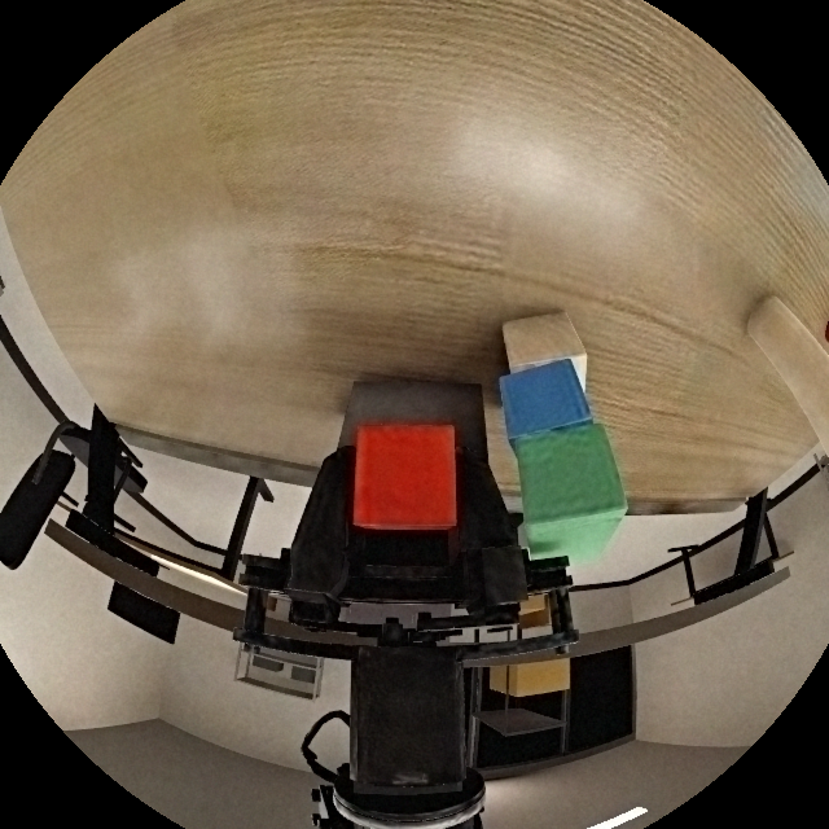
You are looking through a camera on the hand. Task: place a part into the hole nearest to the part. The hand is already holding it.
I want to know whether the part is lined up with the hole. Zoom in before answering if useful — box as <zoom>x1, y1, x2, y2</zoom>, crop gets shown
<zoom>300, 360, 540, 600</zoom>
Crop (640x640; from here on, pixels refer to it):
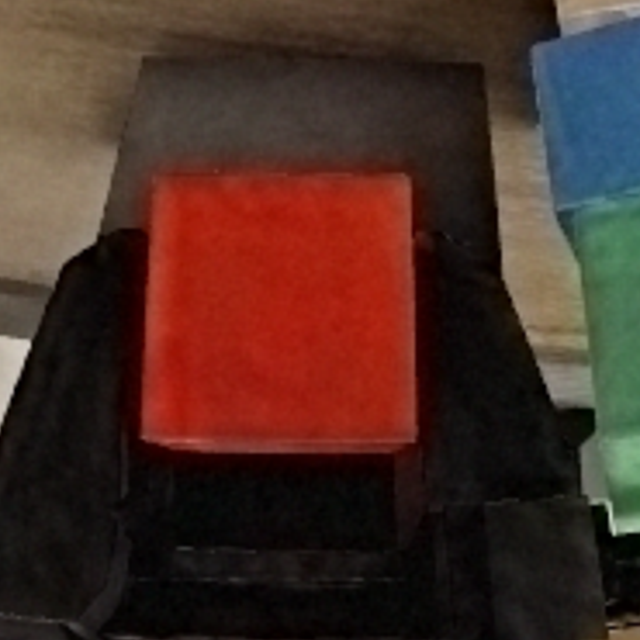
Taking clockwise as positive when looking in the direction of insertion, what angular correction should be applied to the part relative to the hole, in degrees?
3°
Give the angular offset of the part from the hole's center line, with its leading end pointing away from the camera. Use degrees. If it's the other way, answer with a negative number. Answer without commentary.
18
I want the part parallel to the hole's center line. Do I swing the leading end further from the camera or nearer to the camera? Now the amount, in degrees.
18° nearer
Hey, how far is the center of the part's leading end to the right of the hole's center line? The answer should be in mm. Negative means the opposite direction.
7.6
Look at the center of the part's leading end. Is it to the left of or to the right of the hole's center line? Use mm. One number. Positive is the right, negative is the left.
7.6
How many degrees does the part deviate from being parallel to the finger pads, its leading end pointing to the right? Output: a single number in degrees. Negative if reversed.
3
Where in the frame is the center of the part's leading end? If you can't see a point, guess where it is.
(283, 346)
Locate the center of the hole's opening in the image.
(233, 372)
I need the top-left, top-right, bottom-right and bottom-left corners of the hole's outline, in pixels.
(137, 268), (356, 277), (347, 490), (98, 472)
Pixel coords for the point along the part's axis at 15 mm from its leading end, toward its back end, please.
(277, 327)
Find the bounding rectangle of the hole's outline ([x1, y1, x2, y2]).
[98, 268, 356, 490]
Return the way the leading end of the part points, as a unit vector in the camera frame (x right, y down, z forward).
[0.02, 0.38, 0.93]
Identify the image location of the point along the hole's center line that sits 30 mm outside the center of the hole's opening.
(207, 262)
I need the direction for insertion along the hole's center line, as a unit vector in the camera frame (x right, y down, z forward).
[0.03, 0.64, 0.76]
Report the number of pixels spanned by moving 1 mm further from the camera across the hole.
6.2
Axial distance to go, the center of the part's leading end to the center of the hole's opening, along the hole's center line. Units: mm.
7.1 mm
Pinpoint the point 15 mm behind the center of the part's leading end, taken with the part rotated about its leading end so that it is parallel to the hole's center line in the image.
(276, 291)
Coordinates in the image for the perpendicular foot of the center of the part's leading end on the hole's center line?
(228, 350)
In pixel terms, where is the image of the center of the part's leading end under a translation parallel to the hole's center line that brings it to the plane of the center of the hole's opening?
(286, 368)
